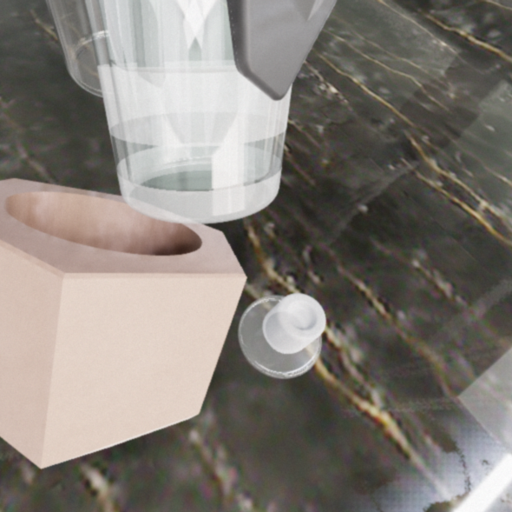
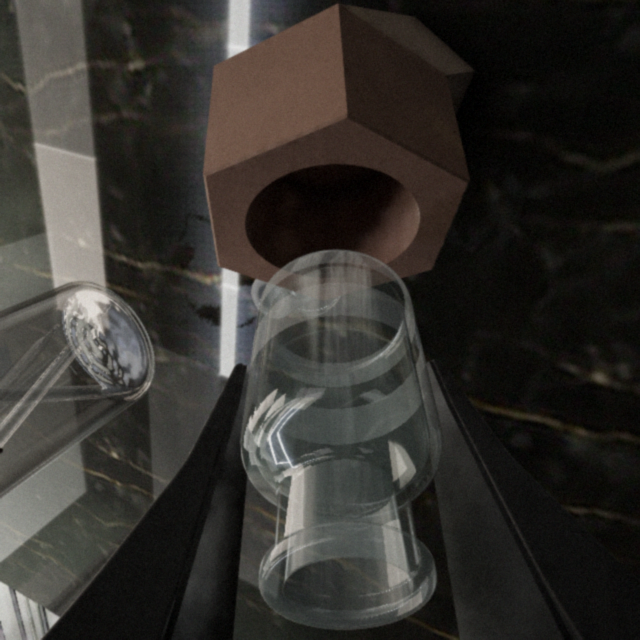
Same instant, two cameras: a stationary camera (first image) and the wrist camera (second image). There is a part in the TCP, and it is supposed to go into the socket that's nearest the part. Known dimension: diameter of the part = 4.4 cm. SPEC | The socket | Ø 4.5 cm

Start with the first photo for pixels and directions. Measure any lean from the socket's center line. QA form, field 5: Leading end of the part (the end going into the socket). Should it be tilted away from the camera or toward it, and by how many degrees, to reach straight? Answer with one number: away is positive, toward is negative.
-13.5°
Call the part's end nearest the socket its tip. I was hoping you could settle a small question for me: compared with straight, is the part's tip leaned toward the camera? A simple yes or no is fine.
No
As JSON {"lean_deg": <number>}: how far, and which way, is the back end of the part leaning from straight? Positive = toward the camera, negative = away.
{"lean_deg": 13.5}
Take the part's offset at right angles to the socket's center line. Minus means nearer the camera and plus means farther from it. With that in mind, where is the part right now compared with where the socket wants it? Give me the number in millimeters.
+14.4 mm
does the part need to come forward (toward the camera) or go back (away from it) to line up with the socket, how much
forward, 14.4 mm
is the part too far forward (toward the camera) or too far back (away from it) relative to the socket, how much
too far back, 14.4 mm
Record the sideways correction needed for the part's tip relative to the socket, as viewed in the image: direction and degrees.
Left, 17.6°
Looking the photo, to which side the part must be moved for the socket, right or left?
Left
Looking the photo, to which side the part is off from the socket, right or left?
Right
